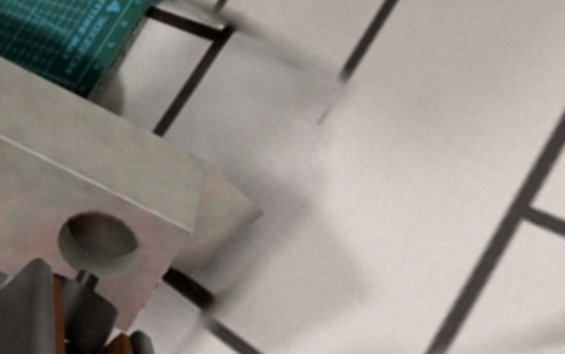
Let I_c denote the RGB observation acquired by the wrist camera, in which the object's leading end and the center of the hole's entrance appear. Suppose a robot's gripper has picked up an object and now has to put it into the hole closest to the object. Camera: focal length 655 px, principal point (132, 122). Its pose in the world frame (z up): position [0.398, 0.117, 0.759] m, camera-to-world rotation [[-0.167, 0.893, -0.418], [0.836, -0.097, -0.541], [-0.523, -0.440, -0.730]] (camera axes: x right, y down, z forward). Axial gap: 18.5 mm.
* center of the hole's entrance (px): (98, 246)
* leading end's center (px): (89, 275)
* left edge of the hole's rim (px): (59, 231)
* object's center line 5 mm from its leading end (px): (76, 300)
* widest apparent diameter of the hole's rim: 83 px
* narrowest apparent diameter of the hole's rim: 66 px
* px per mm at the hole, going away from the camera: 3.8
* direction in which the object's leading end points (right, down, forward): [0.43, -0.77, 0.47]
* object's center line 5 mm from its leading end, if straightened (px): (82, 293)
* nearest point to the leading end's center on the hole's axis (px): (76, 306)
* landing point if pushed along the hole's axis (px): (110, 217)
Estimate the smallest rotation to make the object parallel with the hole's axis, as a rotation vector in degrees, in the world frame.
[-10, -21, 25]
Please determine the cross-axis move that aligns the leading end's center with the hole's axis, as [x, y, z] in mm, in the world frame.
[4.8, -4.9, -4.2]
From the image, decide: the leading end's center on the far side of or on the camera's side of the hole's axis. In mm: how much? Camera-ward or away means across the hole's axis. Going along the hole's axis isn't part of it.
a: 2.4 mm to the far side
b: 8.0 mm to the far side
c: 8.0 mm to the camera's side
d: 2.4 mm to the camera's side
c
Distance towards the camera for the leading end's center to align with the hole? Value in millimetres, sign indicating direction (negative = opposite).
-8.0
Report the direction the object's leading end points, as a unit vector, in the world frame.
[-0.96, 0.18, -0.23]
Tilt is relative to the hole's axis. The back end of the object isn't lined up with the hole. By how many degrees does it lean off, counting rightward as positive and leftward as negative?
-7°
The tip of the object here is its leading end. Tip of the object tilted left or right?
Right
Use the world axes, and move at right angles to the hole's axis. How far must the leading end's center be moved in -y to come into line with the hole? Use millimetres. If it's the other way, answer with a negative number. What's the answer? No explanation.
+4.9
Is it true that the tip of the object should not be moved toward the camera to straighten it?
Yes
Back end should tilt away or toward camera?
toward
